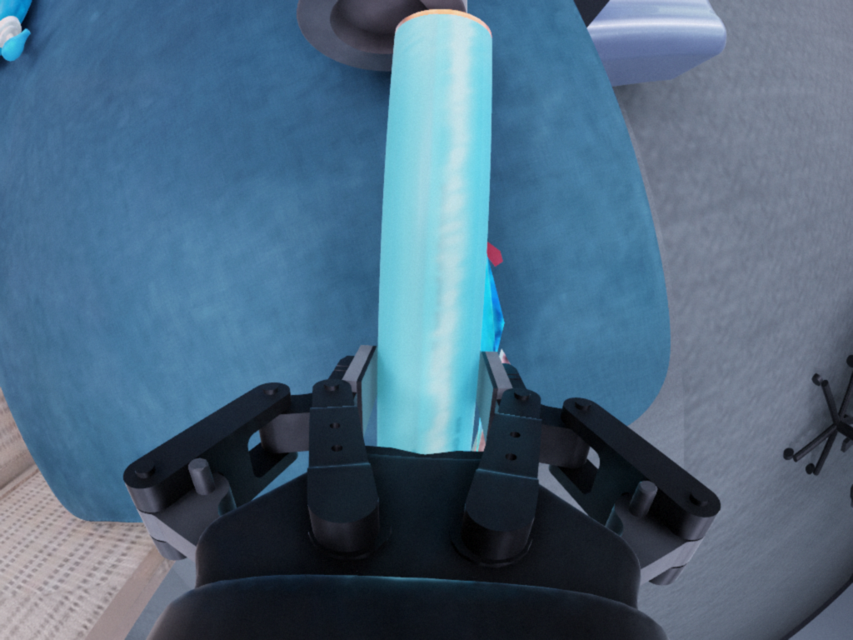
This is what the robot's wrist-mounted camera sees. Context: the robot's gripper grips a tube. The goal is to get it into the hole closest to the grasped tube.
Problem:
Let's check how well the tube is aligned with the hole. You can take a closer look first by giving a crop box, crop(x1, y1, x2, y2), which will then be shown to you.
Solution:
crop(210, 0, 690, 480)
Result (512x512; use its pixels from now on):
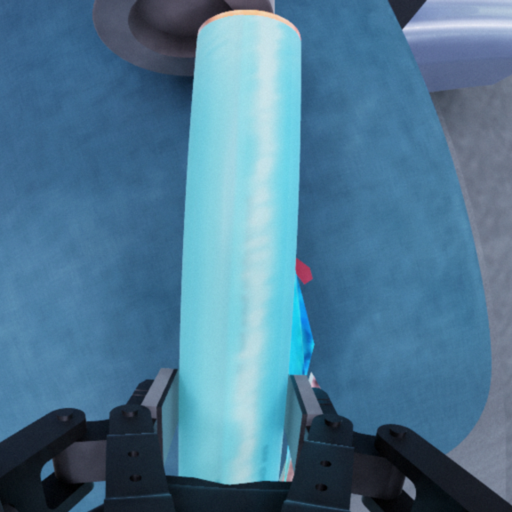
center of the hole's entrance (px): (182, 24)
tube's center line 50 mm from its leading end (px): (244, 144)
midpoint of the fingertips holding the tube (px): (232, 400)
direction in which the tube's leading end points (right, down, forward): [0.05, -0.98, -0.17]
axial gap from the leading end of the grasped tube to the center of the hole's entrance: 6.8 mm
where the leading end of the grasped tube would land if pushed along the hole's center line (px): (249, 26)
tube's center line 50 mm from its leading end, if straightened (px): (243, 133)
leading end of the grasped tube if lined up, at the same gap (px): (180, 35)

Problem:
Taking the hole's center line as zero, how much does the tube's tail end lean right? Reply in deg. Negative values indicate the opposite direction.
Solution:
2

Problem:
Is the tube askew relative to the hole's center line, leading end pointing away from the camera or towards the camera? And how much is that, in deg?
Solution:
towards, 11°
